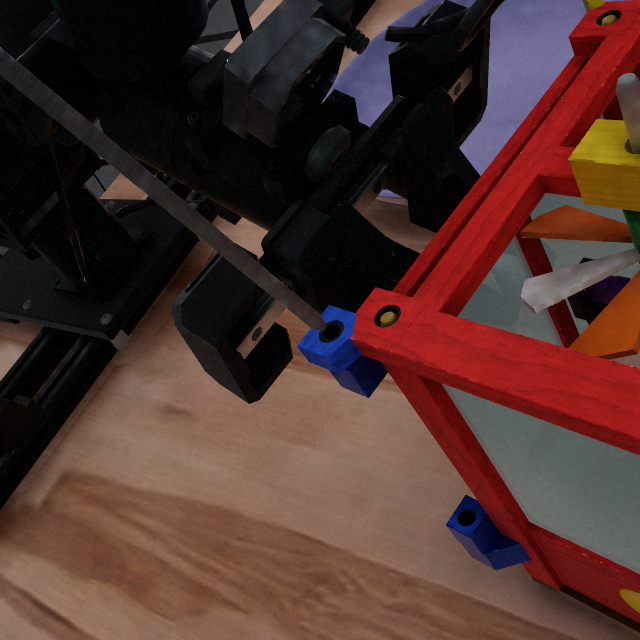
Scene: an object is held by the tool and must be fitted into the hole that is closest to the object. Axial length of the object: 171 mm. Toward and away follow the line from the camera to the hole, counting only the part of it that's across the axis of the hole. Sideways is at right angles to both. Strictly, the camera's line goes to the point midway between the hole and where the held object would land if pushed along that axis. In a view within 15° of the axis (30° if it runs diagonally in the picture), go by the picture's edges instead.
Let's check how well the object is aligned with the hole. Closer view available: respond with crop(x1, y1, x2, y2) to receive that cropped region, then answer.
crop(250, 240, 380, 370)
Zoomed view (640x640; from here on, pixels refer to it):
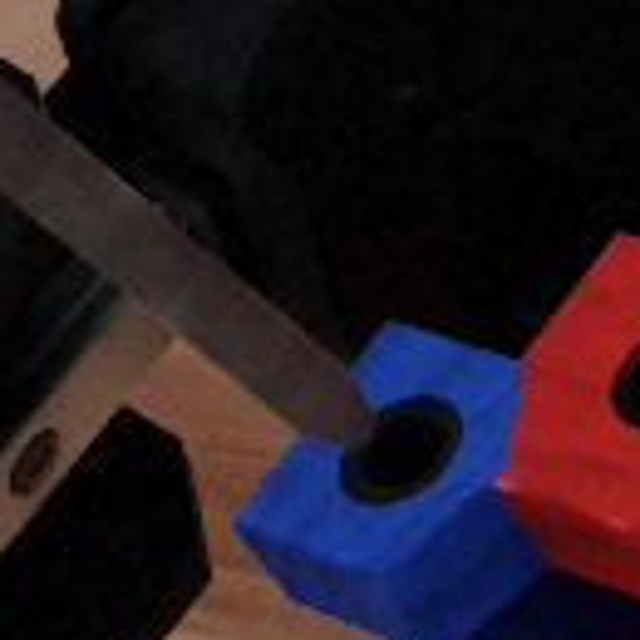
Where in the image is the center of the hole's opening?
[399, 450]
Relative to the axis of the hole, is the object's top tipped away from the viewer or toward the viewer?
away
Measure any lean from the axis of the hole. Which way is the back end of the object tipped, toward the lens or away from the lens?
Away from the lens
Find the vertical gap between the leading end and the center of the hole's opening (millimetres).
5
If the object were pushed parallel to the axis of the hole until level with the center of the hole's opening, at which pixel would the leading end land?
[404, 488]
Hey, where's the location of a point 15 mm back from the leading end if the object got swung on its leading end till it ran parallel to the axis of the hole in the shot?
[236, 261]
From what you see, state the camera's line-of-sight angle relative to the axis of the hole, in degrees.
50
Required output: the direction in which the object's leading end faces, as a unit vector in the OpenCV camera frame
[0.66, 0.55, 0.51]
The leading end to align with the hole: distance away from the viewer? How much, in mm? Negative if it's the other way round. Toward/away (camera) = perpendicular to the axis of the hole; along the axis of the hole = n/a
3
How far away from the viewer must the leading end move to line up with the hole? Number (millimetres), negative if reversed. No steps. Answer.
3
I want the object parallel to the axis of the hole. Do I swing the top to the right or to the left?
right
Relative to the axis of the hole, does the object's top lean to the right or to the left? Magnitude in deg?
12 deg left
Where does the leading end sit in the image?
[364, 435]
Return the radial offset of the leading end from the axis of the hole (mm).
3
